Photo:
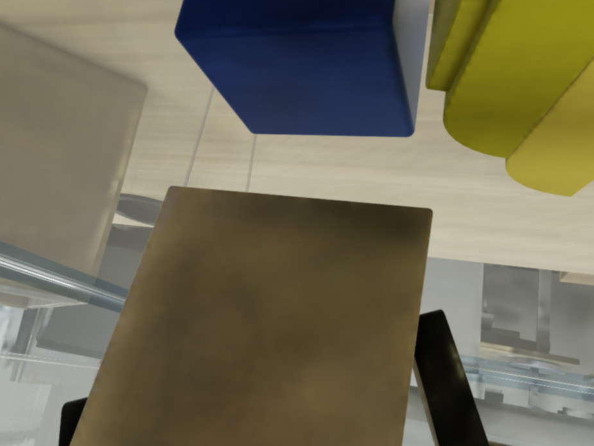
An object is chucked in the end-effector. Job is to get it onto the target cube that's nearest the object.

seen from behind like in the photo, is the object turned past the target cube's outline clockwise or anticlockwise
clockwise
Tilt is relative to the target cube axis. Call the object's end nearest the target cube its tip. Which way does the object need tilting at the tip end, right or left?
Left
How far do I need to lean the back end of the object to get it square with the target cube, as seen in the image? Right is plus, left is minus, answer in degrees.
2°
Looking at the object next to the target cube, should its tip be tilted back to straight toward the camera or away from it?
Its tip should be tilted back toward the camera.
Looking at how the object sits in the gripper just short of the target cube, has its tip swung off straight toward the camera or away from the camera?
Its tip has swung 6° away from the camera.
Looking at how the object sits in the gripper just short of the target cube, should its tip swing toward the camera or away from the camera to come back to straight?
Its tip should swing 6° toward the camera.
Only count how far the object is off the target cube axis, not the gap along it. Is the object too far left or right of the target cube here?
right
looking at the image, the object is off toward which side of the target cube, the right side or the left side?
the right side
